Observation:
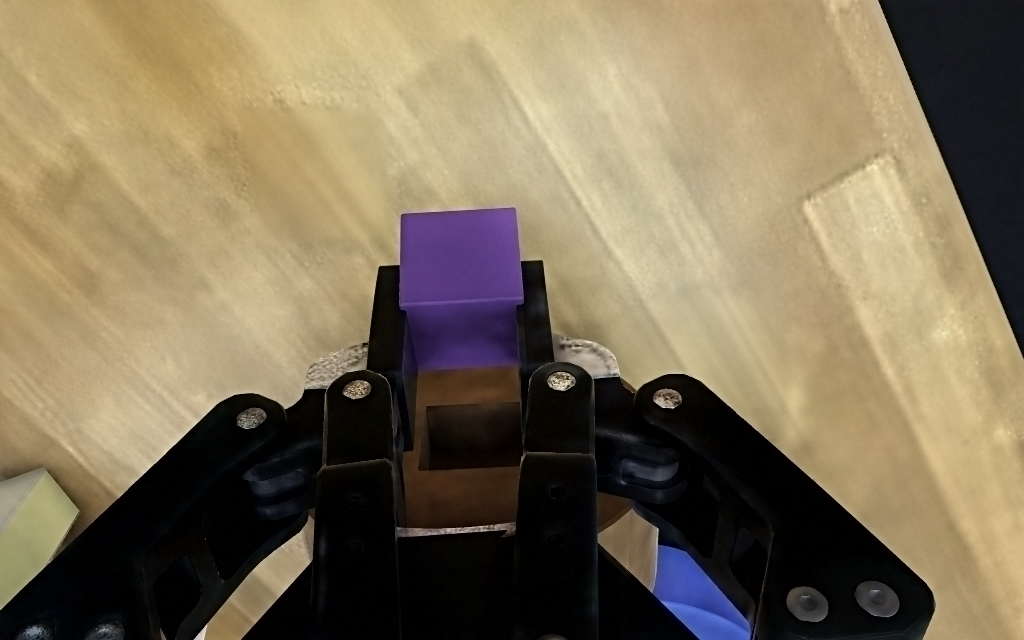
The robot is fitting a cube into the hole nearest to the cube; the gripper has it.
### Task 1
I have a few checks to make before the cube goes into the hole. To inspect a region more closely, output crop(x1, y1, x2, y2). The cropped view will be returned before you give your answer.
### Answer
crop(250, 120, 700, 570)
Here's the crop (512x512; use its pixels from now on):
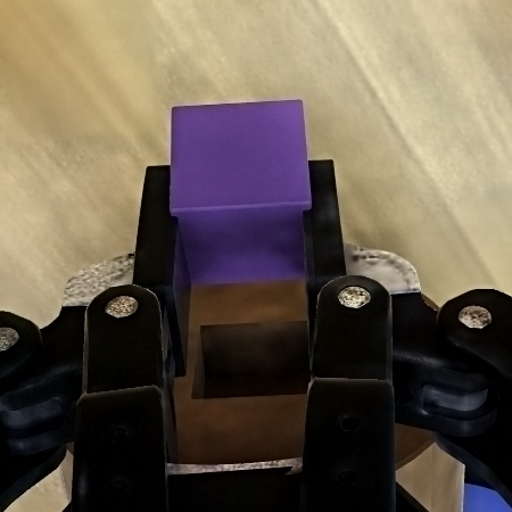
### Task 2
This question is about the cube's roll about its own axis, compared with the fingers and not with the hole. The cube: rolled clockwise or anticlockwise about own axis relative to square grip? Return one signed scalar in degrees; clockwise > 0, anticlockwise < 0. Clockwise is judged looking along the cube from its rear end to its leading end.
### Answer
-1
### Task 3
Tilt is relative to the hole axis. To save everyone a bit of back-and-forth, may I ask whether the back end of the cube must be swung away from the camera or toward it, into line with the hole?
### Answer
Away
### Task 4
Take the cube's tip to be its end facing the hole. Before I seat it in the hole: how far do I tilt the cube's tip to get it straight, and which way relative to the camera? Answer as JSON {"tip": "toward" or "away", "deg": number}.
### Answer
{"tip": "toward", "deg": 26}
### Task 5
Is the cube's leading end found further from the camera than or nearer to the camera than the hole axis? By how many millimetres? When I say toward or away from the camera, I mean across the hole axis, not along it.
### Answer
nearer, 0.2 mm
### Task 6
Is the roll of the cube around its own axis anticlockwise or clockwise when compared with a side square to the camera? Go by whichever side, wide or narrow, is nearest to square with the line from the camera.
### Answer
clockwise
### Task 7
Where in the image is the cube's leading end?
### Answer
(246, 231)
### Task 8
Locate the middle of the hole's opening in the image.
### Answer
(257, 357)
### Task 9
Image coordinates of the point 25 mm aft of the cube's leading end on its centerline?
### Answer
(238, 154)
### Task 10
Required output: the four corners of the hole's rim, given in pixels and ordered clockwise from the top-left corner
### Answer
(199, 325), (317, 319), (321, 393), (190, 399)
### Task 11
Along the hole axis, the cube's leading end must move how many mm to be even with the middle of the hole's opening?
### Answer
32.1 mm
